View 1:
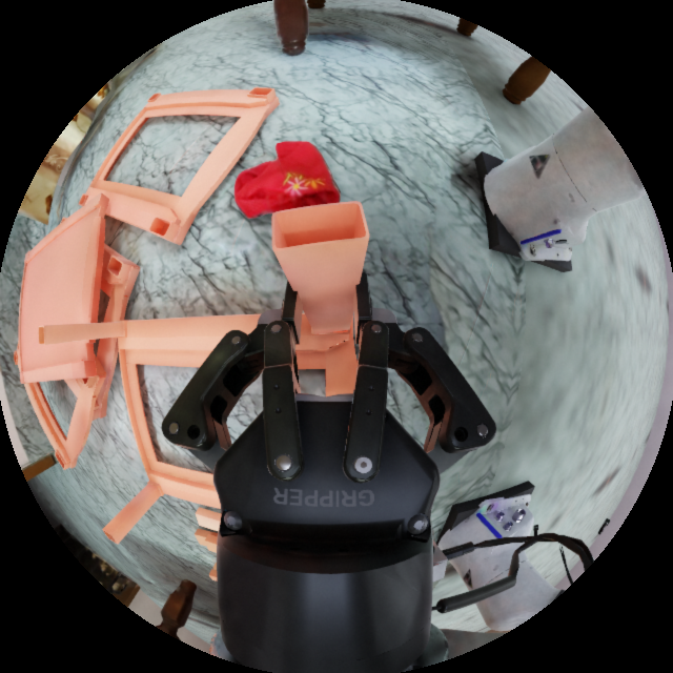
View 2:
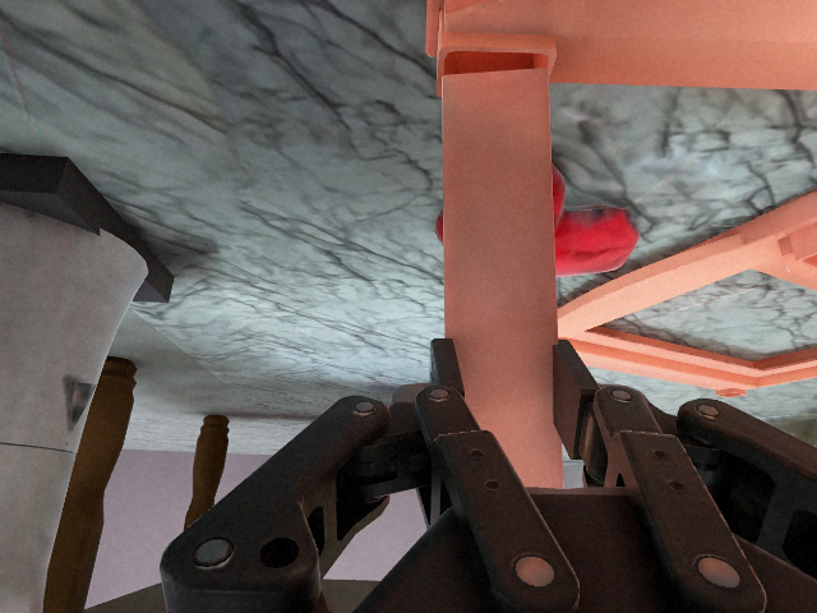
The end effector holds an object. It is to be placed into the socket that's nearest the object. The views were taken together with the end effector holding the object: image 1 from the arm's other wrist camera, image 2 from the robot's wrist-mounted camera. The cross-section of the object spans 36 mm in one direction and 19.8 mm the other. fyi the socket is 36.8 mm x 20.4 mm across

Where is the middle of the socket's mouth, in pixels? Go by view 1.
(330, 322)
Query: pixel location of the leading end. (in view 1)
(331, 322)
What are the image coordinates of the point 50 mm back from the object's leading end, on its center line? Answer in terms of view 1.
(329, 307)
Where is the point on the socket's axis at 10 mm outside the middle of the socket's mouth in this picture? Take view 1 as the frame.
(331, 322)
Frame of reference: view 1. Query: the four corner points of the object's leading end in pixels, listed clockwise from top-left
(312, 315), (347, 310), (350, 329), (314, 334)
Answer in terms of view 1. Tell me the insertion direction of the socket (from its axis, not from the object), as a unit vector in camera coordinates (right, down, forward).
[-0.03, -0.07, 1.00]
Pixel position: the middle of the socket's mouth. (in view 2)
(493, 74)
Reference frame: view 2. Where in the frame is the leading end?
(493, 87)
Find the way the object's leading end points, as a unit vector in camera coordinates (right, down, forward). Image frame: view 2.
[0.00, -0.99, 0.12]
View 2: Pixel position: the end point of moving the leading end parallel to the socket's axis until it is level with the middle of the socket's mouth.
(492, 75)
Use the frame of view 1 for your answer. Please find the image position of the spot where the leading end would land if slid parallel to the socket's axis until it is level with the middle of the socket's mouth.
(331, 322)
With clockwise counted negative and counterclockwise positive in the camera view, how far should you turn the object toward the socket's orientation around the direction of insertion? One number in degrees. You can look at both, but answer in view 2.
-7°
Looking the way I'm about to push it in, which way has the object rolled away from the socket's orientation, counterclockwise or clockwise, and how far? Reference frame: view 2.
Counterclockwise, 7°.
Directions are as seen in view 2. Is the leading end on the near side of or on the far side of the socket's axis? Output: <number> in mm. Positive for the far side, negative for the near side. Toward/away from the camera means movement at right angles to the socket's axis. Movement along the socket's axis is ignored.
0.3
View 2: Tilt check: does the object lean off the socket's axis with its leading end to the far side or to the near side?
near side
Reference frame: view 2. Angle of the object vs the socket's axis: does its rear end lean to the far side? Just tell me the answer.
yes
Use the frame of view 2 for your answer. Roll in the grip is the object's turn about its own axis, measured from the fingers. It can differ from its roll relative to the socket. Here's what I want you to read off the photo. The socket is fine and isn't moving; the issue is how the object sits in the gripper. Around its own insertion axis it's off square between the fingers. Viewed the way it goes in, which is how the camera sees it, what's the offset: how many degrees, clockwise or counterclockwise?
8 degrees counterclockwise
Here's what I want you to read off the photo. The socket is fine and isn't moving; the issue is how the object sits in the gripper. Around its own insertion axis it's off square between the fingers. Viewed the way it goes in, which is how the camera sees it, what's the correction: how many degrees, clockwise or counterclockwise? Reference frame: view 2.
8 degrees clockwise
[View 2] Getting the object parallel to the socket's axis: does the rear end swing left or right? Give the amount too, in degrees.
right, 1 deg
